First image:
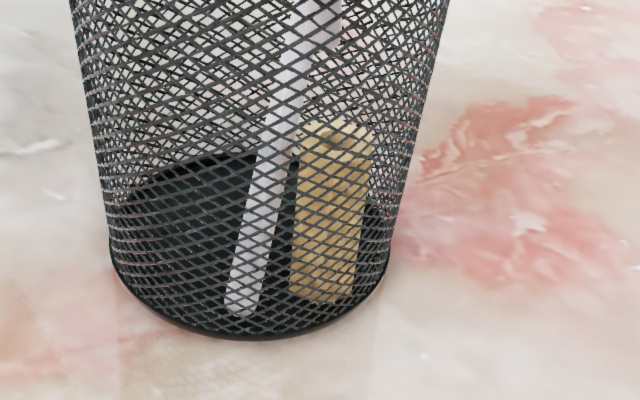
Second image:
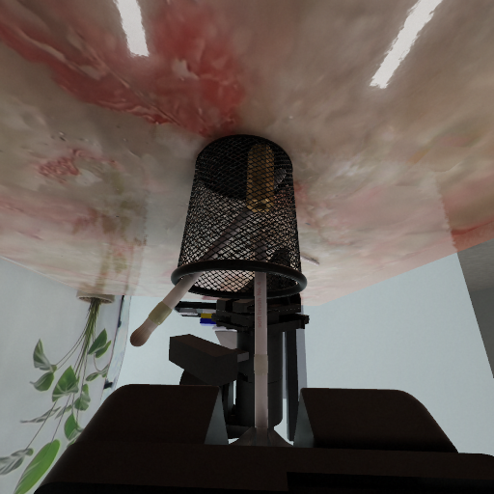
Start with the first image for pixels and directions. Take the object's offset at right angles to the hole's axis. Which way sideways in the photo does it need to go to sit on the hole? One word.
right

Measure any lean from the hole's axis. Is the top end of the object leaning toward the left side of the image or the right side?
Left side

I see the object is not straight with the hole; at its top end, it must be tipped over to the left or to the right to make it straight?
It must be tipped to the right.

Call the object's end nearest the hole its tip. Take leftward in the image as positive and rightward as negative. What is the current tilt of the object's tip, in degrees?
-6°
